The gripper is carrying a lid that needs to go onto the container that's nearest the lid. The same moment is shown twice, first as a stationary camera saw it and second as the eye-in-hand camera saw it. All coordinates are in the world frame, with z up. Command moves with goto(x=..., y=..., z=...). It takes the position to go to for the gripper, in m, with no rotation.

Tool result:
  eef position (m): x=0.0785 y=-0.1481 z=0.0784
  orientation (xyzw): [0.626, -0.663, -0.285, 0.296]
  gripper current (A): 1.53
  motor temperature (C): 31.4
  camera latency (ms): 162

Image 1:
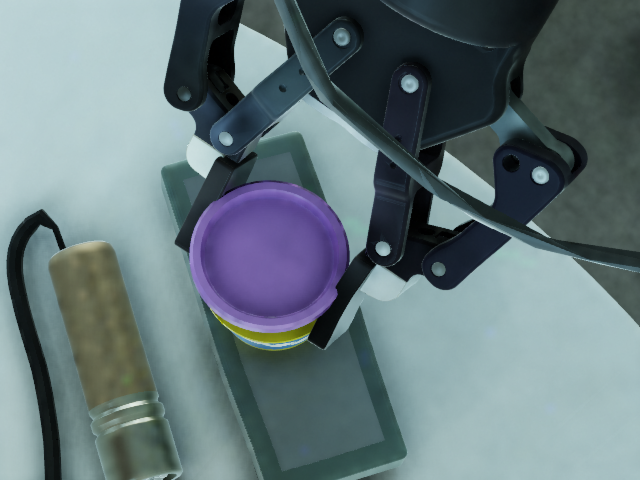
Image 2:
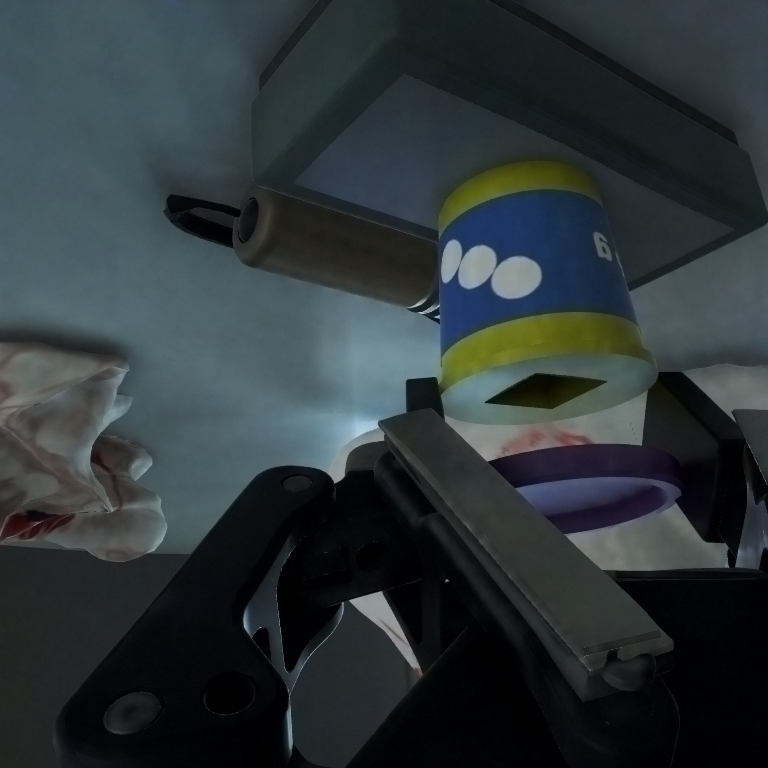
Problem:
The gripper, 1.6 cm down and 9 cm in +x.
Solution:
goto(x=0.1685, y=-0.1481, z=0.0624)
